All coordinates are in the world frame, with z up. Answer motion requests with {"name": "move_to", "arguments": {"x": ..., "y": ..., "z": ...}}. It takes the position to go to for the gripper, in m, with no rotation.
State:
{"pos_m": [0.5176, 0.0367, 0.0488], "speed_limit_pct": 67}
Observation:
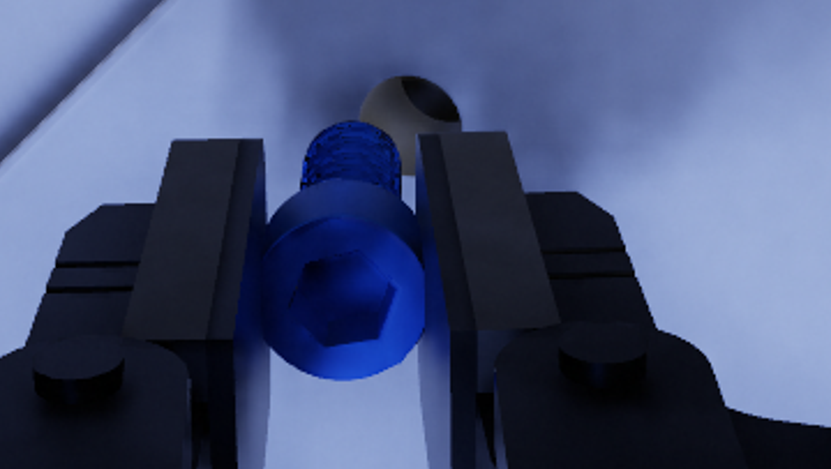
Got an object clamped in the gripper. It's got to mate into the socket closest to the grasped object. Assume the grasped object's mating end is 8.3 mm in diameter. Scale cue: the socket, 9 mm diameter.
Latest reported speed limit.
67%
